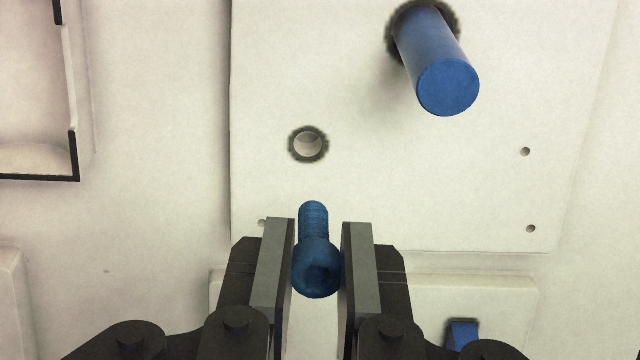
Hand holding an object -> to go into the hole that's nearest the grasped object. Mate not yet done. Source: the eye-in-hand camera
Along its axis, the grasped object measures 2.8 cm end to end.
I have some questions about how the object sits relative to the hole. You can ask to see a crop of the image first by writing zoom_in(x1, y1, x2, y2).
zoom_in(220, 50, 440, 270)
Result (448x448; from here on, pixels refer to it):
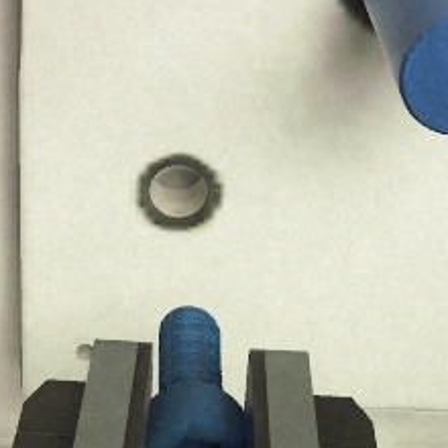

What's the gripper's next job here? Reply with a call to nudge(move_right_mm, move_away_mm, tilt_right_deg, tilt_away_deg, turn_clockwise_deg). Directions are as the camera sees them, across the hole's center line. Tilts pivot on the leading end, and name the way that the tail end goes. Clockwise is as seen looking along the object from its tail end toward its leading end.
nudge(-0.2, 2.9, 1, 0, 0)

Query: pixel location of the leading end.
(189, 331)

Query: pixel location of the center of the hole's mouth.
(178, 193)

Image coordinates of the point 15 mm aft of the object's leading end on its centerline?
(193, 399)

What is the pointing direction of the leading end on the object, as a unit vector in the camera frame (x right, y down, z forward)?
[-0.04, -0.50, 0.86]

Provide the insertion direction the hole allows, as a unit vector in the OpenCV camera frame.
[-0.04, -0.50, 0.87]

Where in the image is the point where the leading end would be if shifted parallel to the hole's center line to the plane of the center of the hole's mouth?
(178, 176)

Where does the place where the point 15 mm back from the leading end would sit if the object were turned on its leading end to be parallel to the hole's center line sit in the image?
(194, 398)
